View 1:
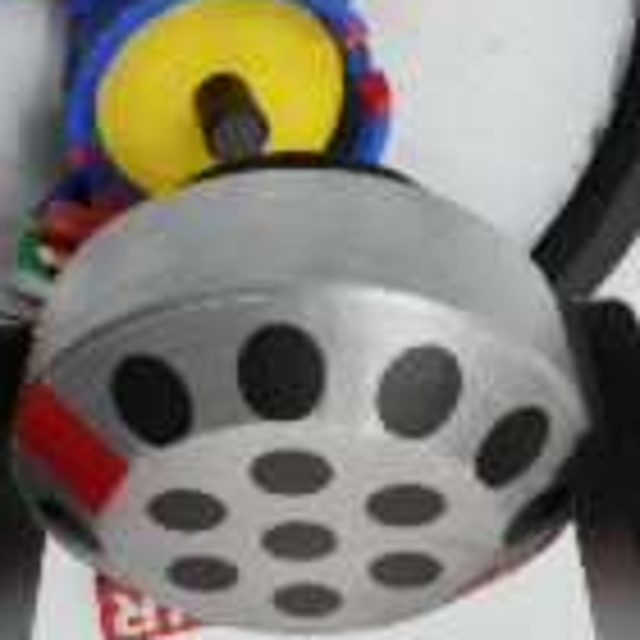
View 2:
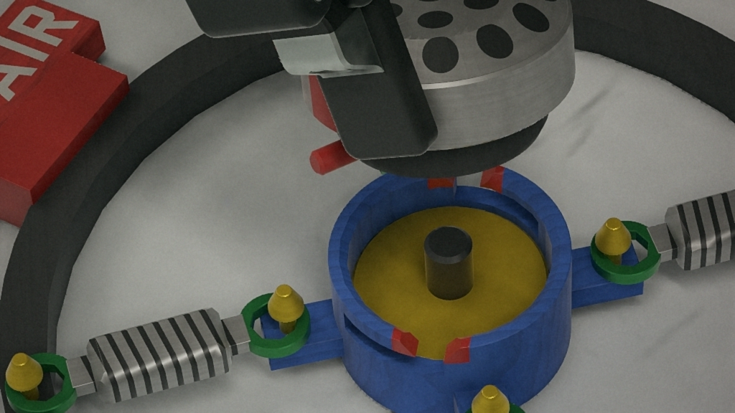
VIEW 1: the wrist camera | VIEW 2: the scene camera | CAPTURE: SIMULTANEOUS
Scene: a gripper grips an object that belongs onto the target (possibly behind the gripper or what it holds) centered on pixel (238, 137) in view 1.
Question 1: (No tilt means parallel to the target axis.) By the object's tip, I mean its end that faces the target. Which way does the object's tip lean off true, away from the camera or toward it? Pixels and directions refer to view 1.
Toward

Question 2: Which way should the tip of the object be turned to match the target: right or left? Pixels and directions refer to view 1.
Left
